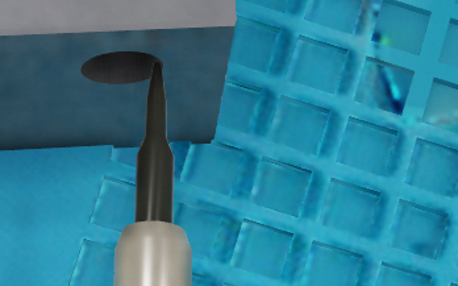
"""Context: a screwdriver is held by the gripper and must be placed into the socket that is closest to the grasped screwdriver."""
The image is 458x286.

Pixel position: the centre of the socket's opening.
(122, 68)
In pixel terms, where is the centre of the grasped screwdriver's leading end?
(157, 64)
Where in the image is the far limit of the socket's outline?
(123, 83)
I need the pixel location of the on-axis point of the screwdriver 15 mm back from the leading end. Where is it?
(154, 203)
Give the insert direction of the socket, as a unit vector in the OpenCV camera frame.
[-0.09, -0.98, 0.18]
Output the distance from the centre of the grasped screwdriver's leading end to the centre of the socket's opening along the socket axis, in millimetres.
1.1
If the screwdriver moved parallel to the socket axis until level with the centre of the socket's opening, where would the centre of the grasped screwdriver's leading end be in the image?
(156, 53)
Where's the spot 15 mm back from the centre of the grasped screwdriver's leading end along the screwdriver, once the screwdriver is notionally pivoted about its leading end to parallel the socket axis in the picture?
(168, 206)
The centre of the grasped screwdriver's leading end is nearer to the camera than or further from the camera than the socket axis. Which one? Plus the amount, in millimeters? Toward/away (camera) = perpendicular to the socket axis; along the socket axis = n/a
3.1 mm nearer
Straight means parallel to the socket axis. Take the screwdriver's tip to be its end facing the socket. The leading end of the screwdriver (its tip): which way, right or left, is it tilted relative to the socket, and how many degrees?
Right, 5°
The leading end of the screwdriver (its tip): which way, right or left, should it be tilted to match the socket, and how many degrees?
Left, 5°
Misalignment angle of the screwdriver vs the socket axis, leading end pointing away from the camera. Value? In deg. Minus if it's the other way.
3
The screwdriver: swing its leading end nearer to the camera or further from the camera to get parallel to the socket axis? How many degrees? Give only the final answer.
3° nearer
